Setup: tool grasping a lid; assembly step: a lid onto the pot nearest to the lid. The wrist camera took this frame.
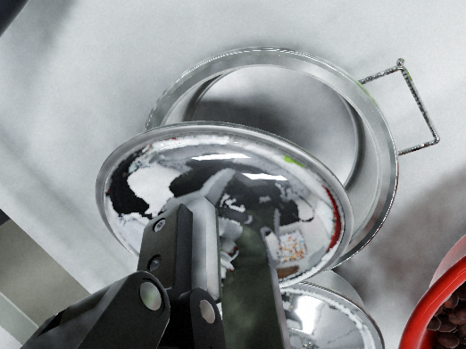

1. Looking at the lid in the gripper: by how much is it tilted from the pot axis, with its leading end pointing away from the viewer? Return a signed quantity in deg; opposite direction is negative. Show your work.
Leading end at (220, 222)
10 mm back along its center line: (216, 244)
If it were straight, that would be at (215, 238)
The difference has a component of 6.6 px away from the viewer
At about 2.21 px/mm, that's 6.6 / 2.21 = 3.0 mm
Its rear end leans asin(3.0 / 10) = 17° that way, so its leading end points toward the viewer
Final answer: -17

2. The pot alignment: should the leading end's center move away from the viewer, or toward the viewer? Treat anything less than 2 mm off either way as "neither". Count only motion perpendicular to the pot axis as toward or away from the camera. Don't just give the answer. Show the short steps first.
Leading end at (220, 222), pot at (259, 183)
Gap along the axis ≈ 16.9 mm
Pushed straight on, it lands at (228, 200)
Its miss has a component of 25.8 px away from the viewer
Scale that way ≈ 2.14 px/mm
Offset = 25.8 / 2.14 = 12.1 mm
Final answer: toward

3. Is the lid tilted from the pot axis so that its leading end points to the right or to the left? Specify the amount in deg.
left, 7 degrees
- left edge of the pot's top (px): (138, 146)
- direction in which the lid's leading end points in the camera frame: [0.15, -0.75, 0.64]
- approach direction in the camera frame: [0.20, -0.50, 0.84]
